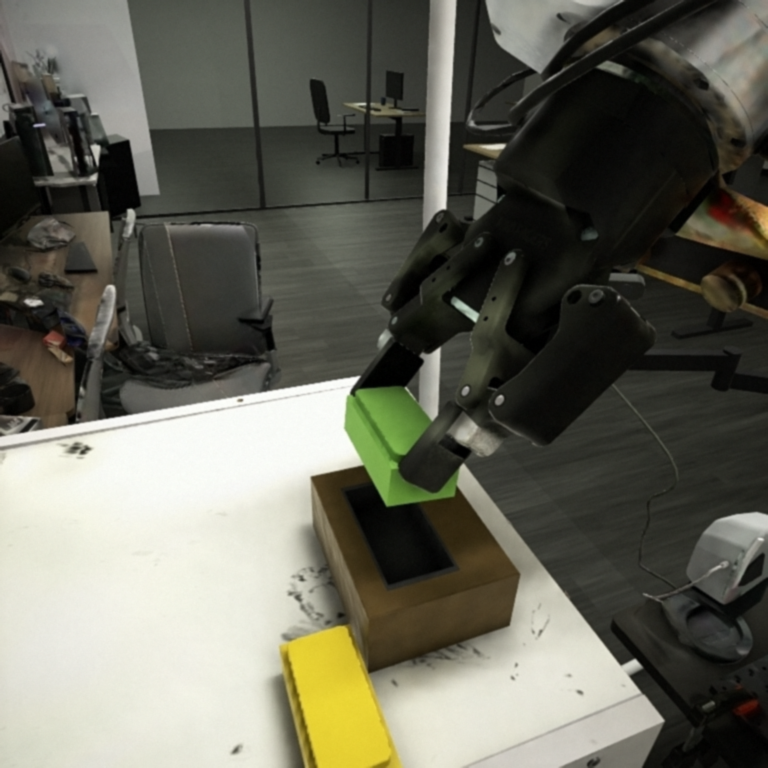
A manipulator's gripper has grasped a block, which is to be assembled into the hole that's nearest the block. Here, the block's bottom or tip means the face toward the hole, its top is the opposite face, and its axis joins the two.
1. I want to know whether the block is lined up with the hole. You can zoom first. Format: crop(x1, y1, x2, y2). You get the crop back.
crop(240, 370, 490, 620)
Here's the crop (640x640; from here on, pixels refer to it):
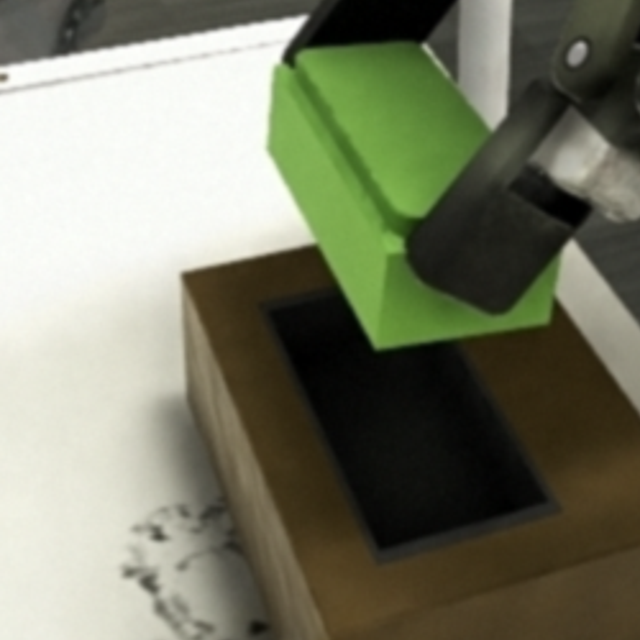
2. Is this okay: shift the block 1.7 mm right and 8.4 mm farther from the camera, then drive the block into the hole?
Not yet. That move goes the wrong way. Tilt the block's top 4° left and 4° closer to the camera, pivoting on its bottom. Shift the block 1.7 mm right and 8.4 mm closer to the camera. Then push it straight in.
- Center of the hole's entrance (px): x=398, y=399
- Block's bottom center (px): x=396, y=230
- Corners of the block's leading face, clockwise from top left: x=265, y=149, x=413, y=134, x=549, y=323, x=375, y=350
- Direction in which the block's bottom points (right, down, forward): [-0.10, 0.89, 0.45]
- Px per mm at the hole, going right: 5.2
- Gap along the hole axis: 34.6 mm
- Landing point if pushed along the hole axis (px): x=390, y=368
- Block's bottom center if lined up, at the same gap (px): x=405, y=259
